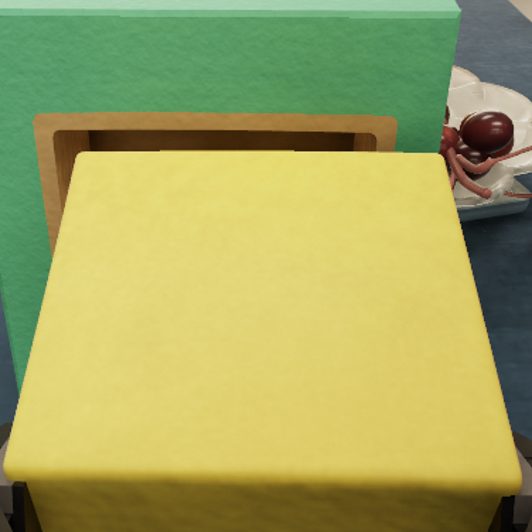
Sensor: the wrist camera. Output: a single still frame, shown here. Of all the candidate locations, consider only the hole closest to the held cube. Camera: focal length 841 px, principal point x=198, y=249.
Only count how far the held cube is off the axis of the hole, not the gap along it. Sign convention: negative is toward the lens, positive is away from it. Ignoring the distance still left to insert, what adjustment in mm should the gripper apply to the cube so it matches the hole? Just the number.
8.4
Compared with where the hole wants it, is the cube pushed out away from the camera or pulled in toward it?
Pulled in
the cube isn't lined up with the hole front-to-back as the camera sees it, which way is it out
forward, toward the camera
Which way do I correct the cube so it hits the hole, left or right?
left
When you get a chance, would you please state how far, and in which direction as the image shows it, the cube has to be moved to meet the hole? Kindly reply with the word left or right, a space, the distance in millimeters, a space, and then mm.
left 9.3 mm
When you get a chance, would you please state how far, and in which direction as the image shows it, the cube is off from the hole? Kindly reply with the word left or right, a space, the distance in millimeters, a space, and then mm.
right 9.3 mm
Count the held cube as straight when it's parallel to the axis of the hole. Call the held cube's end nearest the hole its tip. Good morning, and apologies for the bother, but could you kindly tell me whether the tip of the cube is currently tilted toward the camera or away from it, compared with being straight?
Toward
